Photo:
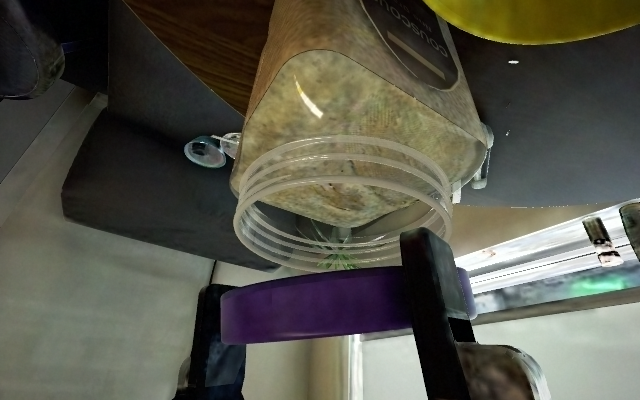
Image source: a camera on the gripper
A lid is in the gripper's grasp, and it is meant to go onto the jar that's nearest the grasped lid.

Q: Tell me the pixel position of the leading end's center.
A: [343, 288]
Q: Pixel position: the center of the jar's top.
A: [340, 240]
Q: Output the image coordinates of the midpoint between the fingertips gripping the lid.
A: [300, 232]
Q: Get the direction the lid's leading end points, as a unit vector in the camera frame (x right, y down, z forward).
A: [-0.09, -0.92, 0.38]
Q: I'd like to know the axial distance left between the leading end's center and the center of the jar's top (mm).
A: 17.6
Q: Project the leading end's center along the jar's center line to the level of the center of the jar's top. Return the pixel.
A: [343, 248]
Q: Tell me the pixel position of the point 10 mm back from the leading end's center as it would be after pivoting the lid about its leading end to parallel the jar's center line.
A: [343, 313]
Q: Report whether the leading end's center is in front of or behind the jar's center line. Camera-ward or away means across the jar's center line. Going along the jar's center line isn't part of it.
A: behind
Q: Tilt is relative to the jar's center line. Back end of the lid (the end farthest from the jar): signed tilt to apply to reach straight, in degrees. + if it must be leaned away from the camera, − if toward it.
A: -10°
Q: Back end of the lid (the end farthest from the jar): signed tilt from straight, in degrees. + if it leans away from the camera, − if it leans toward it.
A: 10°
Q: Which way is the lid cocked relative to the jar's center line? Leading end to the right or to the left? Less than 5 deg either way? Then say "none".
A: left
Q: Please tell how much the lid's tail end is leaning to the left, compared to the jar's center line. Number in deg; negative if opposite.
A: -7
